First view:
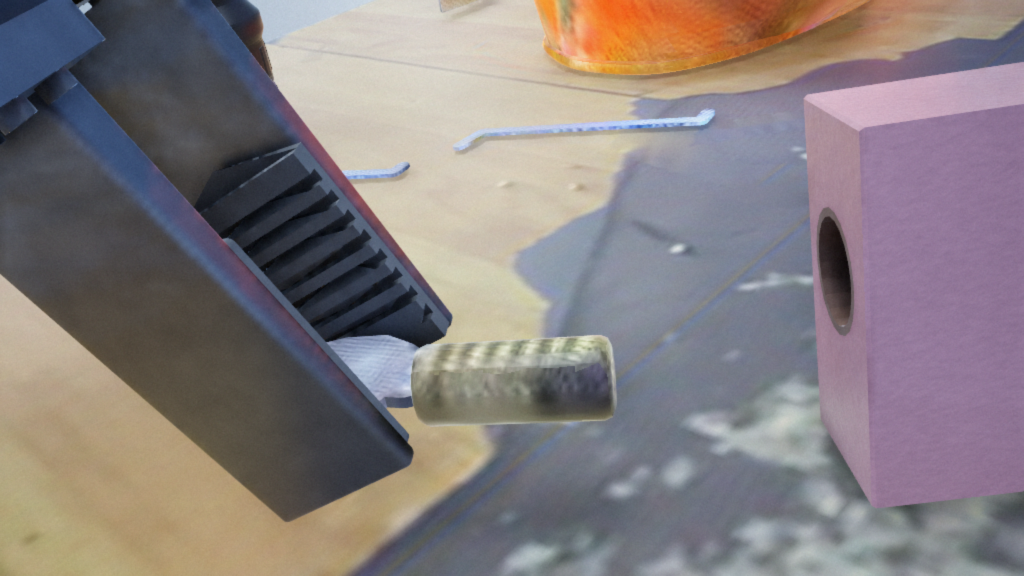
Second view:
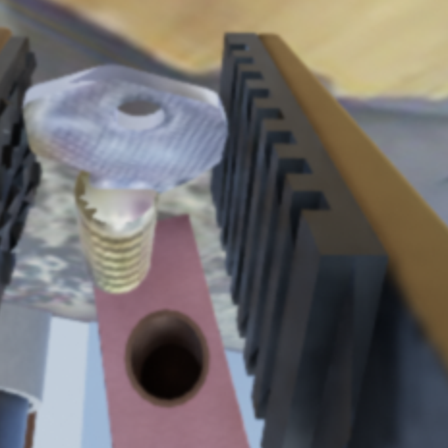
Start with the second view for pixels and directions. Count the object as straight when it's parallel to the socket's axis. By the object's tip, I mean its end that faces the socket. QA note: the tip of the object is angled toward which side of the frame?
Left

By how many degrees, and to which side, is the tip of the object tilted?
7° to the left

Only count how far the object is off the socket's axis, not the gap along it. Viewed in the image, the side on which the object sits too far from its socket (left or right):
Left

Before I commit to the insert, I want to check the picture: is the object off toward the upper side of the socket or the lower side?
It's off toward the upper side in the picture.
